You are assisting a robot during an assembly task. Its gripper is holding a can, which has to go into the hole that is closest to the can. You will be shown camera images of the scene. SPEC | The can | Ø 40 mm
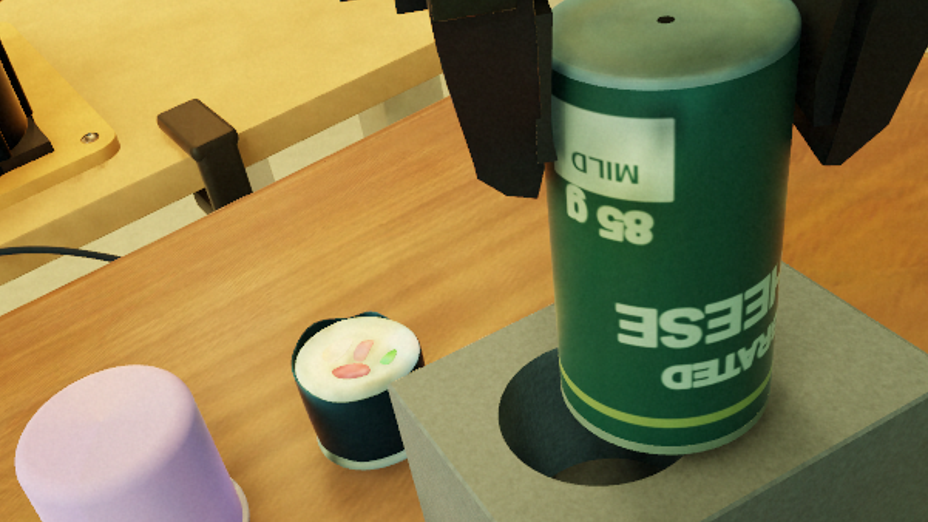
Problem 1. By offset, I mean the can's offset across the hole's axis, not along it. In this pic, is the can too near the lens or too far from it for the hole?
Too far
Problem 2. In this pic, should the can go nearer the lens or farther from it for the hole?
Nearer
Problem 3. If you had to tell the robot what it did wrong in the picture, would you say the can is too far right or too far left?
I'd say it's too far right.
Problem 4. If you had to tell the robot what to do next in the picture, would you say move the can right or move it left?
I'd say move it left.
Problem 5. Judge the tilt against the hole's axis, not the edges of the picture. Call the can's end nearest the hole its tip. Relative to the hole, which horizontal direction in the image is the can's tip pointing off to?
Left
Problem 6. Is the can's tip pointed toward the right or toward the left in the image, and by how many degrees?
Toward the left, 3°
